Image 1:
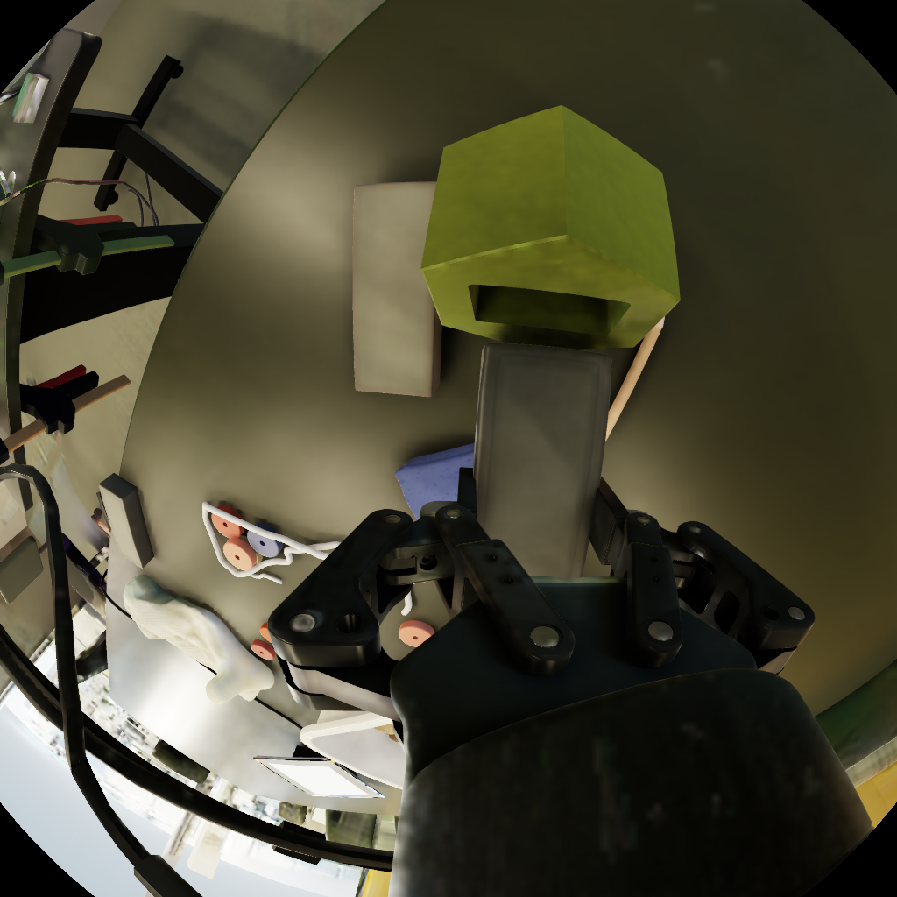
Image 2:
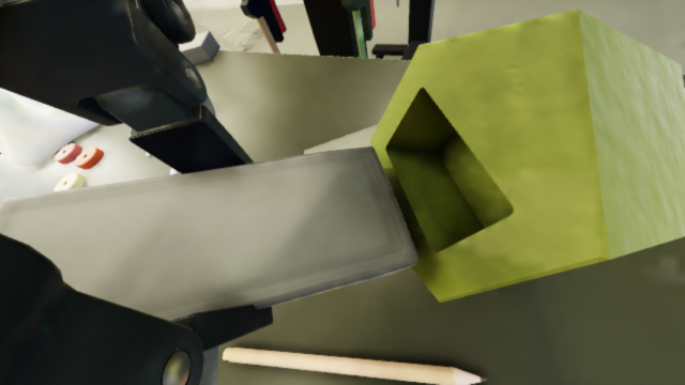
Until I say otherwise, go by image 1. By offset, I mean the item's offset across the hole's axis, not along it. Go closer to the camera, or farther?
Closer.
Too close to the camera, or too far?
Too far.
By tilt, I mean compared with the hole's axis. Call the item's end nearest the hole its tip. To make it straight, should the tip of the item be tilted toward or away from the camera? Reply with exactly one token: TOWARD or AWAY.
AWAY
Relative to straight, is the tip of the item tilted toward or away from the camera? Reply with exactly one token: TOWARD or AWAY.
TOWARD
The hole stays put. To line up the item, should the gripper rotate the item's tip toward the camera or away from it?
Rotate the tip 14° away from the camera.
